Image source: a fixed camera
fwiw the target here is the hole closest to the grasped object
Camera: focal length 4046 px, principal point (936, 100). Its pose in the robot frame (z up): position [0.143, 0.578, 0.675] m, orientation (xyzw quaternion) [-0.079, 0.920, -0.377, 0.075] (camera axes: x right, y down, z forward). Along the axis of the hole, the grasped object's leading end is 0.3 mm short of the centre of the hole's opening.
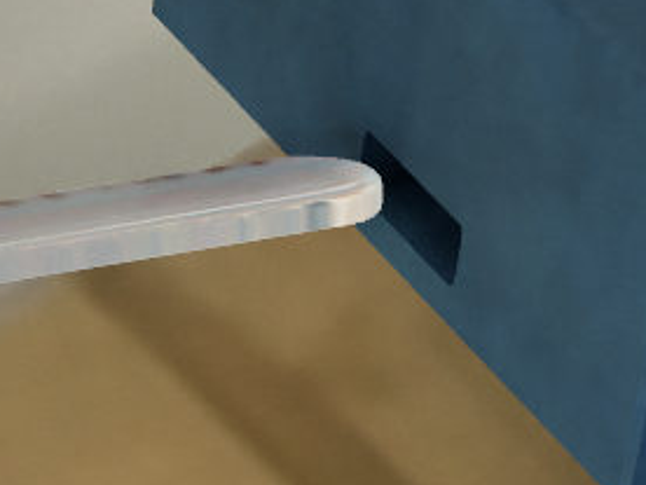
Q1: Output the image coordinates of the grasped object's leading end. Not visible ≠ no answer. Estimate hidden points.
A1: (377, 182)
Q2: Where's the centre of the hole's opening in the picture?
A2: (408, 207)
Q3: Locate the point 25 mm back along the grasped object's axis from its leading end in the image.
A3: (46, 235)
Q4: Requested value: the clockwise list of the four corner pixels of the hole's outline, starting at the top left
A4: (365, 127), (463, 227), (452, 289), (356, 188)
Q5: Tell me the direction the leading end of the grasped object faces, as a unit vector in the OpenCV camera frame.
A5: [0.84, -0.14, 0.52]
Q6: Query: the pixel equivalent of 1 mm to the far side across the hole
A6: 7.0
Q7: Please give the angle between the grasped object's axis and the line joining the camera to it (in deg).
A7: 67°
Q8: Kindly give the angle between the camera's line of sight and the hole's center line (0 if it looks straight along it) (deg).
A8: 60°
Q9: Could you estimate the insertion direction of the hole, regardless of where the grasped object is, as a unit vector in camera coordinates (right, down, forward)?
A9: [0.77, -0.20, 0.60]
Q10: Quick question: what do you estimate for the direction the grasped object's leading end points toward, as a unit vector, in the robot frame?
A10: [-0.71, -0.62, -0.33]
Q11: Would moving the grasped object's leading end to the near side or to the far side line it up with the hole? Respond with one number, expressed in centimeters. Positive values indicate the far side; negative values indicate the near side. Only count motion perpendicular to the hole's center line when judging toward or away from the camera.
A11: -0.29
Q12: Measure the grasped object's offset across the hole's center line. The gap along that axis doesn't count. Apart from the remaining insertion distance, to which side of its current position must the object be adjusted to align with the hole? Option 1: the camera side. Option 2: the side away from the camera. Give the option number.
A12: 1
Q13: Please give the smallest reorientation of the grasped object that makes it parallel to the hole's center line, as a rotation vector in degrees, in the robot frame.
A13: [-1, -2, 7]
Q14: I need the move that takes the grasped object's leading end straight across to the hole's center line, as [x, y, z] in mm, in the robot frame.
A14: [-2.8, 2.4, 0.1]
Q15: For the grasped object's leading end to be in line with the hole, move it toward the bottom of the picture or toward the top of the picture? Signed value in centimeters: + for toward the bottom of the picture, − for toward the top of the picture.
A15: 0.23
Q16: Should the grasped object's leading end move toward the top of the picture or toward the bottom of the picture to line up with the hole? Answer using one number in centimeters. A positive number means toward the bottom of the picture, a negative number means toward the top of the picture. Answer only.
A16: 0.23
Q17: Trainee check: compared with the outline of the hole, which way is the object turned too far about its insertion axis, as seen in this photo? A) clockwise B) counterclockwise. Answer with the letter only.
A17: B
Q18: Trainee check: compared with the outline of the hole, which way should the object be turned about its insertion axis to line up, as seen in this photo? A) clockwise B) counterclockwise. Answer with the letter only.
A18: A
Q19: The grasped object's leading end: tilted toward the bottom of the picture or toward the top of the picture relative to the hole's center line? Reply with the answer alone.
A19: down
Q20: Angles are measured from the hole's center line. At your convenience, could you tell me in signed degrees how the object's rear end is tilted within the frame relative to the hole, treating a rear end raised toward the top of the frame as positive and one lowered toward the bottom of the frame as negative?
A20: +4°
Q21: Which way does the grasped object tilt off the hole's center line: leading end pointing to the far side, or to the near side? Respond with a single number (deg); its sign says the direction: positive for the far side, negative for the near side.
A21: -6
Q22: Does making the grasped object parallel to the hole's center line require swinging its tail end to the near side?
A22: yes
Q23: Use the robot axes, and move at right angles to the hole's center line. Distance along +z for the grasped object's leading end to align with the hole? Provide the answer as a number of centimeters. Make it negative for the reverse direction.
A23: 0.01
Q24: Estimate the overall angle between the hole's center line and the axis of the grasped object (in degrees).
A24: 7°
